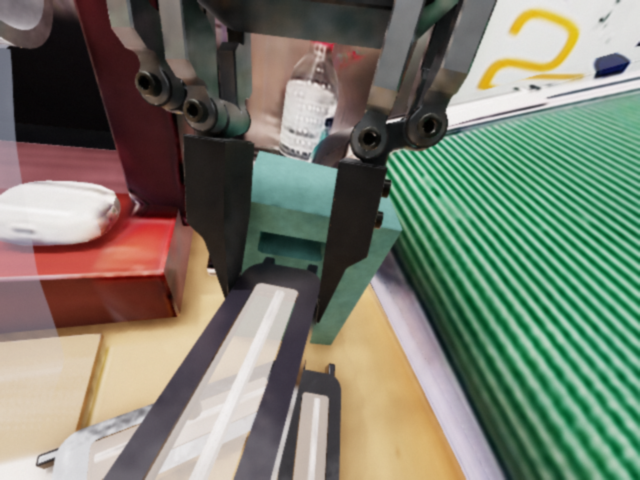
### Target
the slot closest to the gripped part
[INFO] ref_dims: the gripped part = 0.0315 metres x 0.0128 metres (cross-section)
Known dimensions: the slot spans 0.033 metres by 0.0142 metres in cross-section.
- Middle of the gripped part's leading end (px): (291, 267)
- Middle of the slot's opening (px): (292, 247)
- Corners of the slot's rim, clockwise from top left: (260, 231), (328, 243), (320, 262), (257, 252)
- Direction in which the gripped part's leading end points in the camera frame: [0.18, -0.53, 0.83]
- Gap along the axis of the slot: 13 mm
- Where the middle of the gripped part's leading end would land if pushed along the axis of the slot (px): (293, 247)
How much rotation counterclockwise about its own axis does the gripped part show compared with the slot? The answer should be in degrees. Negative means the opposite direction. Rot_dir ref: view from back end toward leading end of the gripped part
11
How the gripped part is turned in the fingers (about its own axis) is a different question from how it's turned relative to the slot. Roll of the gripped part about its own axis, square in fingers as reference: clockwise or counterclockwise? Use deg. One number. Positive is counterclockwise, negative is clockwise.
2
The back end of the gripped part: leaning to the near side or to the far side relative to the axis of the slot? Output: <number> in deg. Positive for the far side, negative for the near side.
-8
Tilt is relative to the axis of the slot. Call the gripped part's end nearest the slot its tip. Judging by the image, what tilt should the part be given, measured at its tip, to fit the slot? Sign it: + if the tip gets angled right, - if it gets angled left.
-13°
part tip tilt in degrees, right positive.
13
